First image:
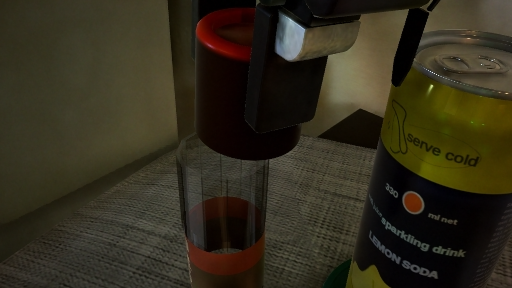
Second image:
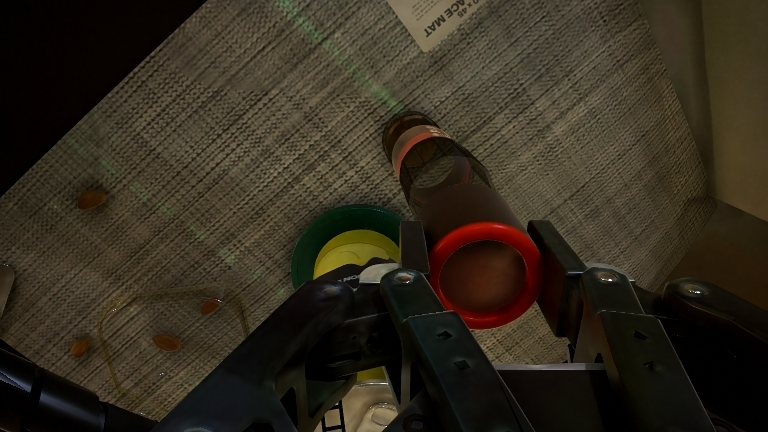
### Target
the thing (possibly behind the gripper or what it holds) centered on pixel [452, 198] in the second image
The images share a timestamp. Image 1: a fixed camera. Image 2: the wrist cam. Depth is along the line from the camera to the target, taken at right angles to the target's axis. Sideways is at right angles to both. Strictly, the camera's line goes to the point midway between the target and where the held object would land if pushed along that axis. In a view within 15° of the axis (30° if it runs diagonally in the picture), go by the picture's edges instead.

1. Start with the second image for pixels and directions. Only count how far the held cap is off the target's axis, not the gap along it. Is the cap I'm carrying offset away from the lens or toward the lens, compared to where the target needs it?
It's offset away from the lens.
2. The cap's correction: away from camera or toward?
Toward the camera.
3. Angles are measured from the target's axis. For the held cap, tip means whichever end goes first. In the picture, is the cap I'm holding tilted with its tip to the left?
No
